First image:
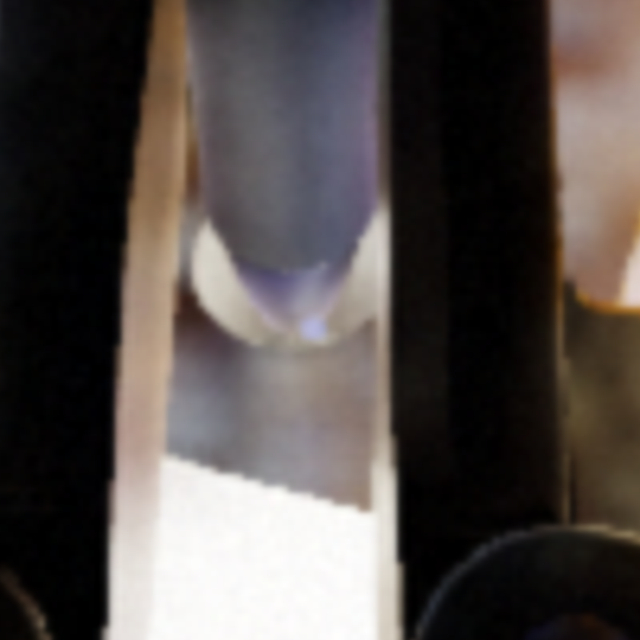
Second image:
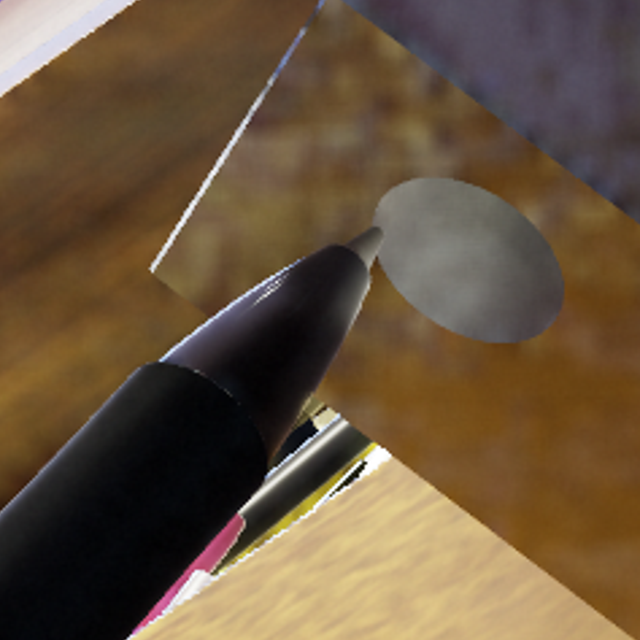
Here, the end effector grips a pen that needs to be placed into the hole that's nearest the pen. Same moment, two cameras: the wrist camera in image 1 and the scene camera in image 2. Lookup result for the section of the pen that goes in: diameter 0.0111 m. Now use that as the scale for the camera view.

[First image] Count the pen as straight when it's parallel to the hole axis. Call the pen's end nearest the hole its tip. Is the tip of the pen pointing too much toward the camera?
No
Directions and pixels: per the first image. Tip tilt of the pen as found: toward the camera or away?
As found, the tip is tilted 5° away from the camera.
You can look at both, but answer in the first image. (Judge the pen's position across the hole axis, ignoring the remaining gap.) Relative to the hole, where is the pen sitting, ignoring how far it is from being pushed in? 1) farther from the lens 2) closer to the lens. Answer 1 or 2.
2
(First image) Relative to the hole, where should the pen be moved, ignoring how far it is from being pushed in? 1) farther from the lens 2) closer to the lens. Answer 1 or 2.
1
